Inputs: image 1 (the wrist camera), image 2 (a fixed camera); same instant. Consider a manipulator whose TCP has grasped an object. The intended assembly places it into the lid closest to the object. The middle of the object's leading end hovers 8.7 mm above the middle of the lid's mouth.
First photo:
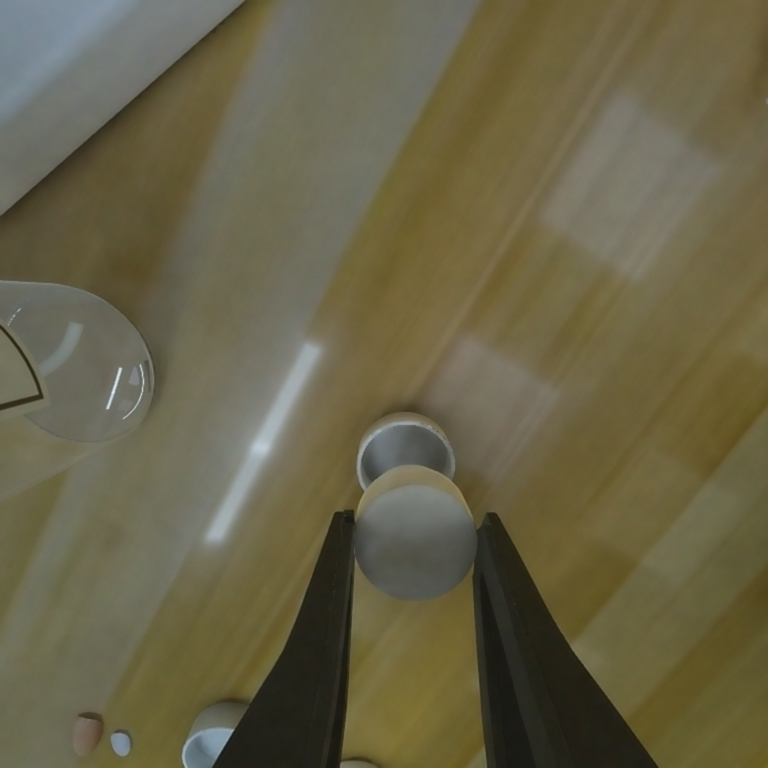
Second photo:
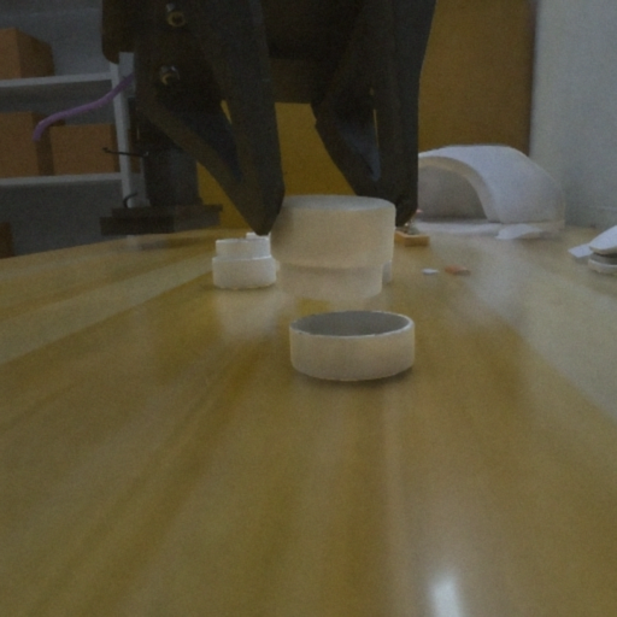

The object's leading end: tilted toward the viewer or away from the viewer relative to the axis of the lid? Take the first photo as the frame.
away

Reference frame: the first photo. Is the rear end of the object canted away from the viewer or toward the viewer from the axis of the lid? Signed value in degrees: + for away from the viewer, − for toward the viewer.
-7
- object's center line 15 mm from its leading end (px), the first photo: (413, 529)
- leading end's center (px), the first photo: (410, 507)
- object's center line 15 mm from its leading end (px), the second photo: (331, 234)
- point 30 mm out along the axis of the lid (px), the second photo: (348, 210)
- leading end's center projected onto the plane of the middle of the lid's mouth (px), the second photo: (331, 316)

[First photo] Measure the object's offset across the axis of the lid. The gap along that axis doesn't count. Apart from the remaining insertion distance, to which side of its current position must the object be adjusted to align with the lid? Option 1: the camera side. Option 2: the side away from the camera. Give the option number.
1
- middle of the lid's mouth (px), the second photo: (351, 322)
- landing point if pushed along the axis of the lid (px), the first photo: (408, 494)
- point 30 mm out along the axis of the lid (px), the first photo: (412, 516)
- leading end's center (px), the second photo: (330, 286)
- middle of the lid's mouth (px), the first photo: (405, 467)
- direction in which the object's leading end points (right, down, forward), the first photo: [0.01, -0.12, 0.99]

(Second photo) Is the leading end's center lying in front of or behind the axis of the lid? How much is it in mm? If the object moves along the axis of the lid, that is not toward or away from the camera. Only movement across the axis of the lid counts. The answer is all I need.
behind, 8 mm
